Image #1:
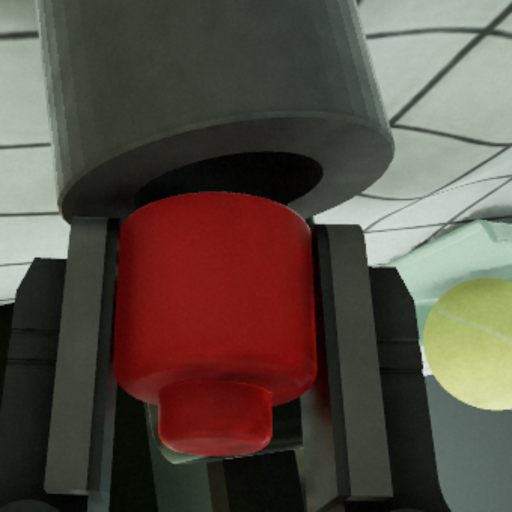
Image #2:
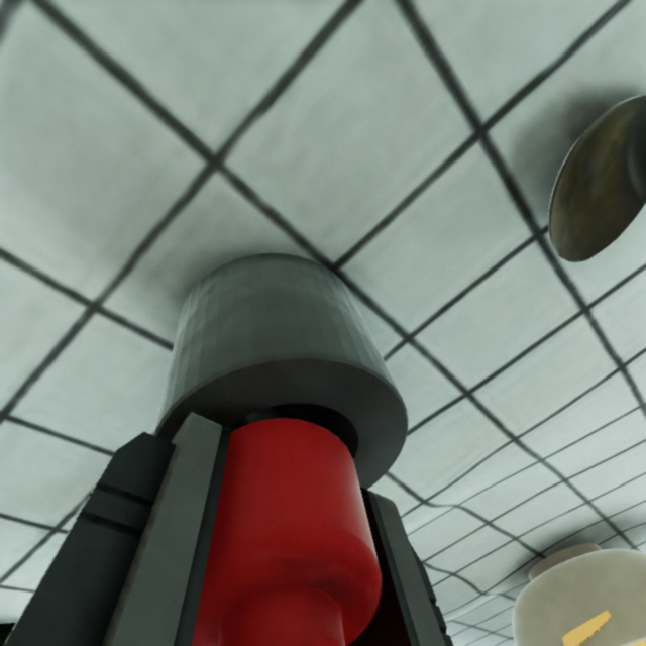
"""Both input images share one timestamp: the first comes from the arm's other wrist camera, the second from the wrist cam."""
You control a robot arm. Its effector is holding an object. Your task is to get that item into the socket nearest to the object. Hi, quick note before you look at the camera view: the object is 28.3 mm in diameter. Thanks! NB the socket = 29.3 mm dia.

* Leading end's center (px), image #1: x=214, y=235
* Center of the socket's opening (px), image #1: x=227, y=191
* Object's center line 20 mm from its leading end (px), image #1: x=214, y=367
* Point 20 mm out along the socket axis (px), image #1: x=251, y=321
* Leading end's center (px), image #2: x=278, y=480
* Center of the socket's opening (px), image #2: x=288, y=454
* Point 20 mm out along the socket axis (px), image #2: x=301, y=561
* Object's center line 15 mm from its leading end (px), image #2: x=280, y=557
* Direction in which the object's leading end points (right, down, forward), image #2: [-0.12, -0.37, 0.92]
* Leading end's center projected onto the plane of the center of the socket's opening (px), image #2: x=275, y=449
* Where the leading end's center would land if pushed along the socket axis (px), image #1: x=206, y=193
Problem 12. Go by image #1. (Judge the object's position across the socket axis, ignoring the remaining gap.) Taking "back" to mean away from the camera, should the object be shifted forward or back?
back
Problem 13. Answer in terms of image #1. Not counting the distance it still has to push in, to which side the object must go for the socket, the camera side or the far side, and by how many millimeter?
To the far side, 1 mm.
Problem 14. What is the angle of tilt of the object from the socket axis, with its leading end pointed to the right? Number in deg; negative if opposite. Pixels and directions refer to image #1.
9
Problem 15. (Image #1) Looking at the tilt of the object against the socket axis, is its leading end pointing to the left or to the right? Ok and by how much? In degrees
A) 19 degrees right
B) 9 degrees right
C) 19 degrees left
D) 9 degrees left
B
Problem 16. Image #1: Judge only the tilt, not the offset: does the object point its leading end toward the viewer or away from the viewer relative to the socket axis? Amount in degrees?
10 degrees away
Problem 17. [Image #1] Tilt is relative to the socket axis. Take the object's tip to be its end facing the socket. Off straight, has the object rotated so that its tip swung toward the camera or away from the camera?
Away from the camera
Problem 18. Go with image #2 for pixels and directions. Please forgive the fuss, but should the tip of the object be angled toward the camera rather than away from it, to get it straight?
Yes
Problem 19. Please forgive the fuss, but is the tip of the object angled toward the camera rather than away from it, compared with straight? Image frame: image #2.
No
